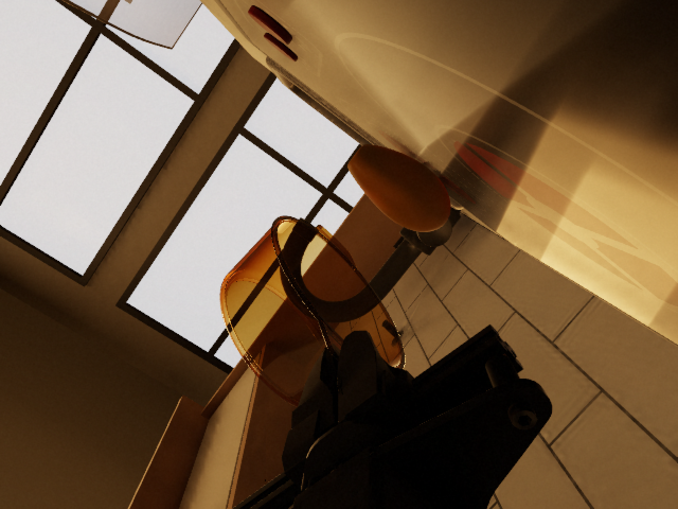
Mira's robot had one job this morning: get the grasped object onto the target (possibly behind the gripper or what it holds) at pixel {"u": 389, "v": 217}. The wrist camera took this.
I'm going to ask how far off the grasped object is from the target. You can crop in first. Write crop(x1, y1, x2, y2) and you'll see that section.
crop(180, 130, 490, 440)
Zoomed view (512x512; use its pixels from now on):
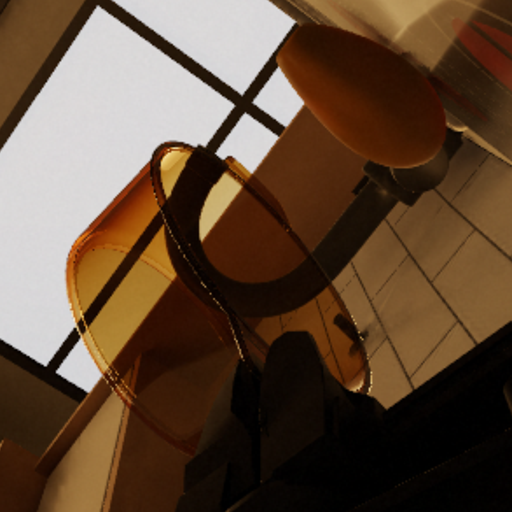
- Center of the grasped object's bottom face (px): [269, 263]
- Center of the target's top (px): [345, 143]
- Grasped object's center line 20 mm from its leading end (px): [214, 307]
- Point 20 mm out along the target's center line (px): [298, 204]
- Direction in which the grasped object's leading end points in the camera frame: [0.74, -0.62, -0.26]
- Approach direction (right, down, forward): [0.59, -0.78, -0.18]
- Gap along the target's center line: 37.3 mm
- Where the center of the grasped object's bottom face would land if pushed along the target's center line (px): [355, 151]
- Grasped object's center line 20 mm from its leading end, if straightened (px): [225, 320]

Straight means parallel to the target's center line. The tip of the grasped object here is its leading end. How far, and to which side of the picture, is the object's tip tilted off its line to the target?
13° to the right

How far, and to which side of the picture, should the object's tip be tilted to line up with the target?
13° to the left

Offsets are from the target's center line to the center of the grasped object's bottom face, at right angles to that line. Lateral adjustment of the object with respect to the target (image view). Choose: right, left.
Left

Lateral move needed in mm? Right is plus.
-3.3 mm

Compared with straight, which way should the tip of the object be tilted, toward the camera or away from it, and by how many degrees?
Away from the camera, 4°

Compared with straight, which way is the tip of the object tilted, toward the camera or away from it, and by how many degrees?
Toward the camera, 4°
